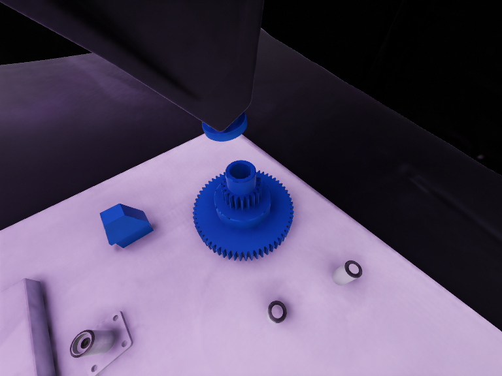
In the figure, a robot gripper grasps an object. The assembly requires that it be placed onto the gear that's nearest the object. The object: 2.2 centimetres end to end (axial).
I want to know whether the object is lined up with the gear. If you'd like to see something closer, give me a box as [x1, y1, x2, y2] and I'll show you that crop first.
[130, 80, 290, 240]
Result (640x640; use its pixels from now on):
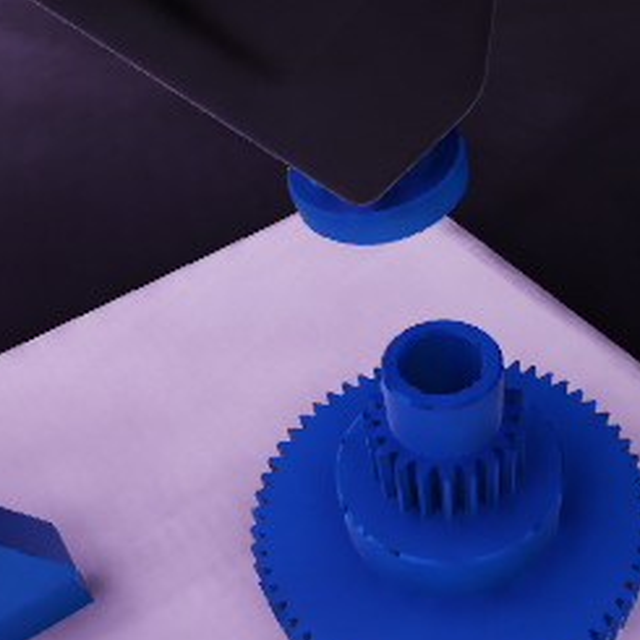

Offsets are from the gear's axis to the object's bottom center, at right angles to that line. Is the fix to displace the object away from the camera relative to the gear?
Yes

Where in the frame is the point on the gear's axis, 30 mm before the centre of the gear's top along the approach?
(426, 138)

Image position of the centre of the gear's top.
(441, 360)

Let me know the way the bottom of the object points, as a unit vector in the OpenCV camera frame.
[0.13, 0.56, 0.82]

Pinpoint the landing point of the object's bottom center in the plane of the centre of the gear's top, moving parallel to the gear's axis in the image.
(412, 417)

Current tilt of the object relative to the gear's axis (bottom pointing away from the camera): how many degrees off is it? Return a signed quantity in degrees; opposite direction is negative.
2

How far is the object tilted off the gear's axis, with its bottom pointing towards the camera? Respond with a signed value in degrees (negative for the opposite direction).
-2

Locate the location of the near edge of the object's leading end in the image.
(387, 247)

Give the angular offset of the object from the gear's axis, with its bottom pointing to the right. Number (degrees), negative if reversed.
8

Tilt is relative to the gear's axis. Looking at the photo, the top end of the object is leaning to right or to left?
left

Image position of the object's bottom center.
(383, 188)
